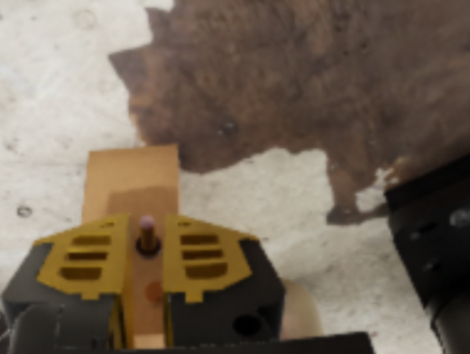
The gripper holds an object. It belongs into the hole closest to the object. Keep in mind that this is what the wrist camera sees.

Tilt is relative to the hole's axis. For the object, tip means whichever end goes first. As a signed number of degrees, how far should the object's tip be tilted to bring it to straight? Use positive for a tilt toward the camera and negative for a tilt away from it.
+11°

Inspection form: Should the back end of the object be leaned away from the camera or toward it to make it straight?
The back end should be leaned 11° away from the camera.

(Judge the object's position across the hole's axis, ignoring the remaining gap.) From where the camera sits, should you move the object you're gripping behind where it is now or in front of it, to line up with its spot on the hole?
In front
